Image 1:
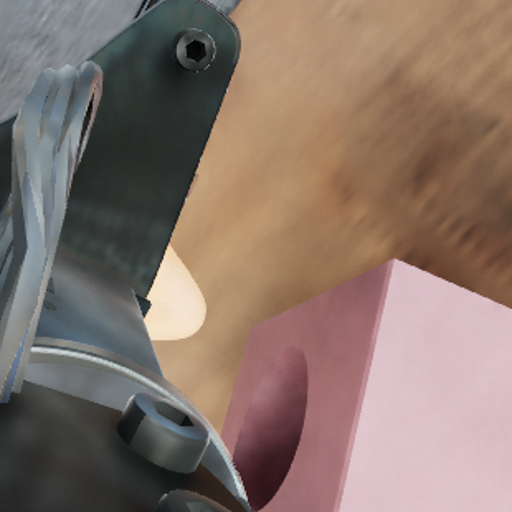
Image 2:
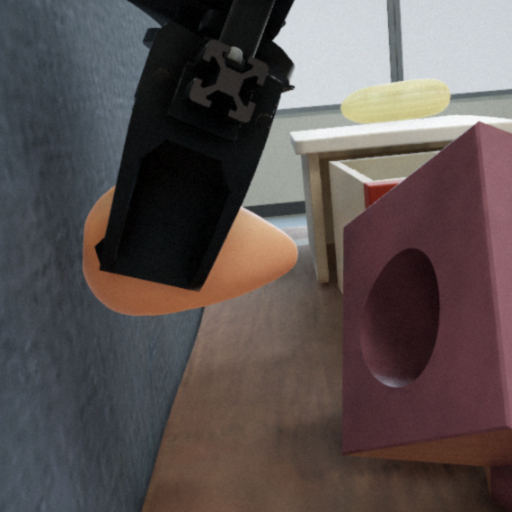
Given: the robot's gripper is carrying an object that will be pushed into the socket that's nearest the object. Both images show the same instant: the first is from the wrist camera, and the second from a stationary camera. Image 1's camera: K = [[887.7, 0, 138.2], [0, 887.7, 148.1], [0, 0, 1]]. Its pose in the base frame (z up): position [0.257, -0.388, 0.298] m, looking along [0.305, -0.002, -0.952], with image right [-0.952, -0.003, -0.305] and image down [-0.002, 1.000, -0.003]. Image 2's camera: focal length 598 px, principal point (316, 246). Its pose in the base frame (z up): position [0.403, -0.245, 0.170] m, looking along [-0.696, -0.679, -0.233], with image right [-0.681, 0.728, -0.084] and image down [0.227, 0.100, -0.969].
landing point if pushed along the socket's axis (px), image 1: (314, 369)
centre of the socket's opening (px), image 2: (397, 317)
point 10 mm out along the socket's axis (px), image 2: (363, 311)
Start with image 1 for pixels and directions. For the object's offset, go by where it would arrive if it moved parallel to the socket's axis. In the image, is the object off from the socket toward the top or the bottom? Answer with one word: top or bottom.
top
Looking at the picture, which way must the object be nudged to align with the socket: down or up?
Down
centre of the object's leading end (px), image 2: (296, 254)
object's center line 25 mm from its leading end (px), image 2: (201, 251)
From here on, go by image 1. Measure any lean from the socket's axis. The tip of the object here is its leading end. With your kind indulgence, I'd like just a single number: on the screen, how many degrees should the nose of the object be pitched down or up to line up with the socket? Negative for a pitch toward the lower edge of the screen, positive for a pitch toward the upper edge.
+6.3°
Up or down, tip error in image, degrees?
Down 6.3°
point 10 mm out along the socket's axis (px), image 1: (224, 411)
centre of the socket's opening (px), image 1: (268, 429)
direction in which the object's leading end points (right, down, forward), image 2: [0.94, 0.04, 0.33]
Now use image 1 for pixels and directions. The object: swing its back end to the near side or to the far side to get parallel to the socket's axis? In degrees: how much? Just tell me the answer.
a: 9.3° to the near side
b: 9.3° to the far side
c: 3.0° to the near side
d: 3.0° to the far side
a
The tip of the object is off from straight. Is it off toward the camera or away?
toward
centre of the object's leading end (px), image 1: (202, 323)
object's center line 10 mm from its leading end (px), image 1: (156, 298)
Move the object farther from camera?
Yes
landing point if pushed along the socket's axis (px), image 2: (374, 271)
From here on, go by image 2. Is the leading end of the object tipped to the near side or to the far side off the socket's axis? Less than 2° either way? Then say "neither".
near side
